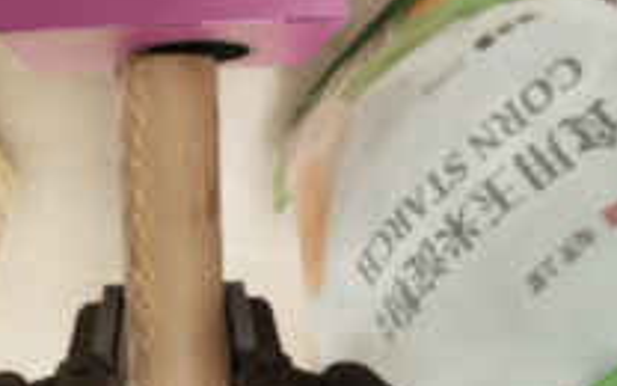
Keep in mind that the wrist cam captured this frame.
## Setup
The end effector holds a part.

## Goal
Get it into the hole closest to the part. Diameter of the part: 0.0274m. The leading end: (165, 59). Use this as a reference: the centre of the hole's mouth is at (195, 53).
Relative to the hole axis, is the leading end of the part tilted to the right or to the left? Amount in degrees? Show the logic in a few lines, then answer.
Leading end at (165, 59)
50 mm back along its center line: (172, 247)
If it were straight, that would be at (172, 248)
The difference has a component of 0.7 px to the left
At about 3.68 px/mm, that's 0.7 / 3.68 = 0.2 mm
Its back end leans asin(0.2 / 50) = 0° that way
Final answer: 0°

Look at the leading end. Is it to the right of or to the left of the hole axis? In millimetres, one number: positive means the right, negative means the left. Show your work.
Leading end at (165, 59), hole at (195, 53)
Gap along the axis ≈ 1.5 mm
Pushed straight in, it lands at (165, 54)
Its miss has a component of 29.9 px to the left
Scale that way ≈ 3.78 px/mm
Offset = 29.9 / 3.78 = 7.9 mm
Final answer: -7.9

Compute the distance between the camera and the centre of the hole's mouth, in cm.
20.1 cm

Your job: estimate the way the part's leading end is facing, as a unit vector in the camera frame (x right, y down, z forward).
[-0.03, -0.99, -0.14]

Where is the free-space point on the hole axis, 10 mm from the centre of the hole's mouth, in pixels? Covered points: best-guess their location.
(196, 92)
